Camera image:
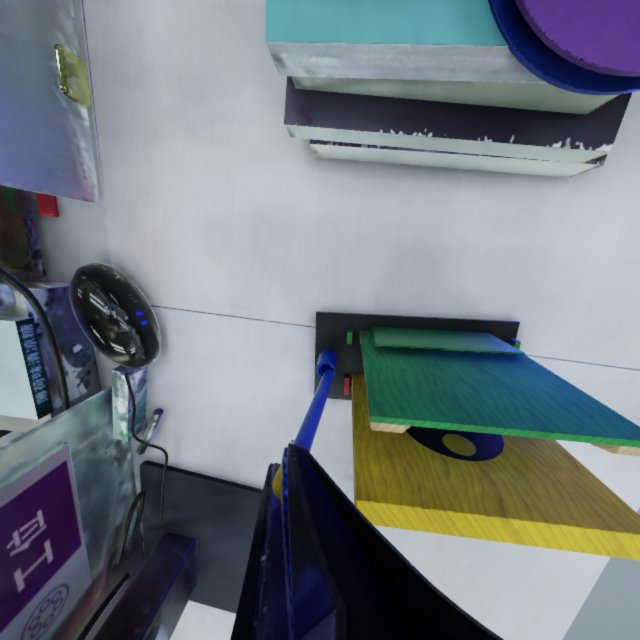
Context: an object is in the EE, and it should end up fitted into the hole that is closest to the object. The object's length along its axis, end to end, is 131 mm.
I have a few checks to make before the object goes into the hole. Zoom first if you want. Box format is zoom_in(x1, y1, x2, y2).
zoom_in(280, 330, 380, 430)
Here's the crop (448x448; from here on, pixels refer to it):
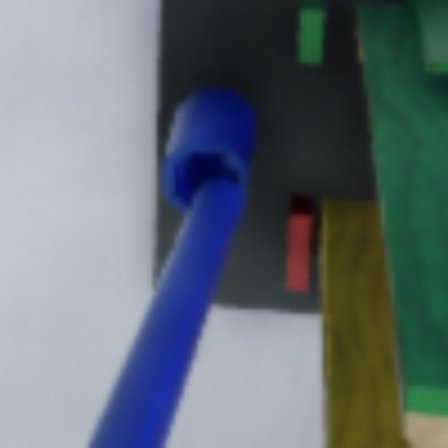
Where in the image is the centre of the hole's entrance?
[205, 181]
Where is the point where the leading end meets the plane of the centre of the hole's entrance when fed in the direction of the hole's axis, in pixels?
[223, 186]
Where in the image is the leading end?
[222, 194]
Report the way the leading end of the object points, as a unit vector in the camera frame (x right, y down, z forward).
[0.18, -0.16, 0.97]
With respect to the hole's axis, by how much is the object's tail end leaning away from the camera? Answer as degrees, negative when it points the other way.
-4
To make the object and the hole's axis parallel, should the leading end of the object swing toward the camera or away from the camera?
toward
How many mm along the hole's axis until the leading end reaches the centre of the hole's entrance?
3.6 mm
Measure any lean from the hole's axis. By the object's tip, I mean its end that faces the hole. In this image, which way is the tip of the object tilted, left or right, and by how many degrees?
Right, 5 degrees
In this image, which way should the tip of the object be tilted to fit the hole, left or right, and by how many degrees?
Left, 5 degrees
